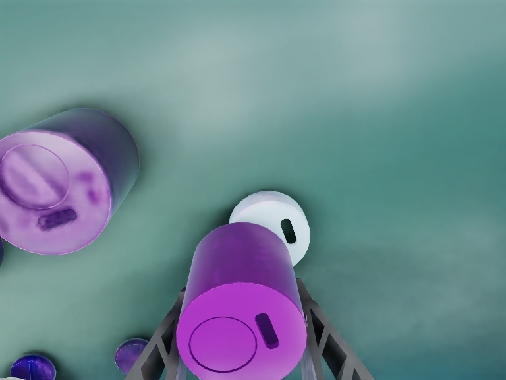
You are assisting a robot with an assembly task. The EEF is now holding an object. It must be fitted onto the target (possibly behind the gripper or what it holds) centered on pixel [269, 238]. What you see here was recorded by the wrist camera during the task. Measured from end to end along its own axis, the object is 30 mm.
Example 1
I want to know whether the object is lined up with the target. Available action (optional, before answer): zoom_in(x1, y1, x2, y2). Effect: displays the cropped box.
zoom_in(170, 120, 410, 360)
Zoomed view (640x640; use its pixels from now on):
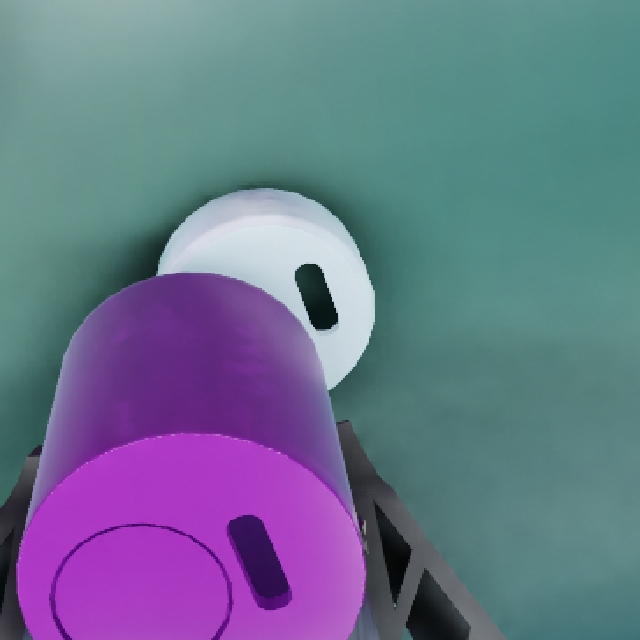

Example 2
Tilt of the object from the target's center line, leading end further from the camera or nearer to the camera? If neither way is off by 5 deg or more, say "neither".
neither

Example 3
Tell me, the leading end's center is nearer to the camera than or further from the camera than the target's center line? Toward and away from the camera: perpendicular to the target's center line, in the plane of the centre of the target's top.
further

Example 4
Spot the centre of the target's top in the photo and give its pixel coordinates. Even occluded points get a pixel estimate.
(265, 316)

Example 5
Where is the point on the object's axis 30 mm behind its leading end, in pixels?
(191, 584)

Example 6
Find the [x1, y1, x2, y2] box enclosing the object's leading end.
[59, 270, 323, 504]

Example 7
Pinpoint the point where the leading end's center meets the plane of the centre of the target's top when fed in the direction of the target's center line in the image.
(191, 377)

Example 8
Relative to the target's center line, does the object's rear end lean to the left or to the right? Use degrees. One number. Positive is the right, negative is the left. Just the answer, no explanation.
-1

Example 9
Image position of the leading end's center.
(191, 391)
